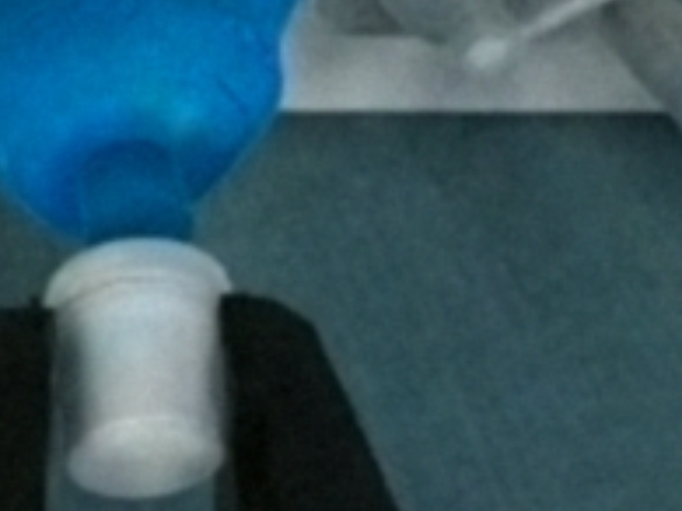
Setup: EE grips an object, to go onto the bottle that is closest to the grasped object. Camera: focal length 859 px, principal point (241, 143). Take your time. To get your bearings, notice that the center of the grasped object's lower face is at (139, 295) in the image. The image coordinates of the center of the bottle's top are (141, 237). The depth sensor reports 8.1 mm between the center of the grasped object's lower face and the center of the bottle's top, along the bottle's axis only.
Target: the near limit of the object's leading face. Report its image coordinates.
(127, 236)
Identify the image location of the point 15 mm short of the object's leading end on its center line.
(143, 393)
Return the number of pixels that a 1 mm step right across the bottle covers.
7.1
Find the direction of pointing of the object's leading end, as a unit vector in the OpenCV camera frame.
[-0.12, -0.68, 0.72]
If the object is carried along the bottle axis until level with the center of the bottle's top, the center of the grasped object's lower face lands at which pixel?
(130, 250)
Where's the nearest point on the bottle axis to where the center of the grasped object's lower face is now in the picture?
(150, 282)
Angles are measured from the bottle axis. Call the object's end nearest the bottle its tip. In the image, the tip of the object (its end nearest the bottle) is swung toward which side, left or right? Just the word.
right
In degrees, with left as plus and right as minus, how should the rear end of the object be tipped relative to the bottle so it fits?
-6.2°
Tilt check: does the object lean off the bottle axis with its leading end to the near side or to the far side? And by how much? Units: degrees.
0.1° to the near side
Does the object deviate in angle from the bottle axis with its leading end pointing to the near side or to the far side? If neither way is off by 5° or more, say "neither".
neither
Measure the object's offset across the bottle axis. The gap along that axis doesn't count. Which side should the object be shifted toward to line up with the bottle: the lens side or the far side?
the lens side
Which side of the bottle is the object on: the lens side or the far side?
the far side
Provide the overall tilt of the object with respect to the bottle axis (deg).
6.2
